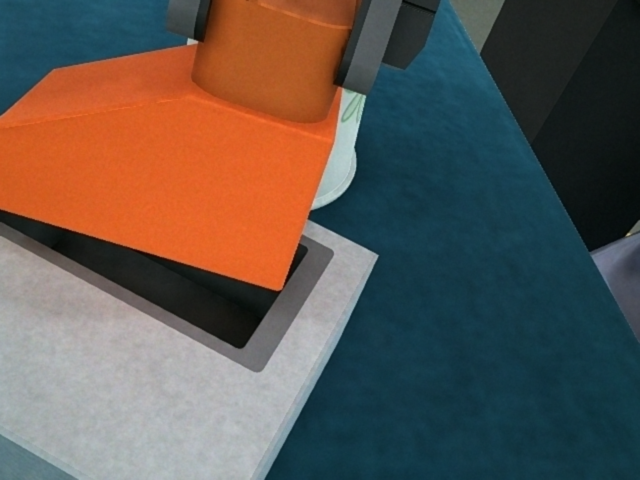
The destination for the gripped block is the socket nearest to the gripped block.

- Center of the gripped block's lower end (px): [157, 210]

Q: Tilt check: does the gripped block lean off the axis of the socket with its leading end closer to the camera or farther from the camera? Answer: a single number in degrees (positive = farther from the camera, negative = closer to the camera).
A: -10

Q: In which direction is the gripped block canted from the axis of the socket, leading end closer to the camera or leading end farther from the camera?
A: Closer

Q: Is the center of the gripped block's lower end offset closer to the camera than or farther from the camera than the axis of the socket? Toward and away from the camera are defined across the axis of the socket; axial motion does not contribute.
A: Farther

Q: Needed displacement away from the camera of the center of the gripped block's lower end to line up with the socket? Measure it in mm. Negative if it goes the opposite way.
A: -1
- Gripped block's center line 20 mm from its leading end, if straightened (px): [164, 143]
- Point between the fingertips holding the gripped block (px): [281, 25]
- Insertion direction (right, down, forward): [-0.24, 0.66, 0.71]

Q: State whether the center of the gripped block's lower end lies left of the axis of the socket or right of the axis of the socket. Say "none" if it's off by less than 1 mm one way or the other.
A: none
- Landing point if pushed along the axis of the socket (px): [155, 225]
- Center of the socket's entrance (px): [152, 229]
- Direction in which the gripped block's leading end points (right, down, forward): [-0.29, 0.78, 0.56]
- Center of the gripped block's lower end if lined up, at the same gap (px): [153, 214]

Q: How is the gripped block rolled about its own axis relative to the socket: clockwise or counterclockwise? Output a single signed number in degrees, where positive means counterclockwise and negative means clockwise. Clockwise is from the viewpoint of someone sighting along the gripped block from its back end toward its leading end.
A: +16
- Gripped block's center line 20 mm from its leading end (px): [172, 135]

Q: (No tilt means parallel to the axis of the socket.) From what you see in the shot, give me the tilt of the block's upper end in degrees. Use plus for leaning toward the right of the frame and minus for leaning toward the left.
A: 4°

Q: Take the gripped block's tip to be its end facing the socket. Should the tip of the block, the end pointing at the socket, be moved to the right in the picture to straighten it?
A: Yes
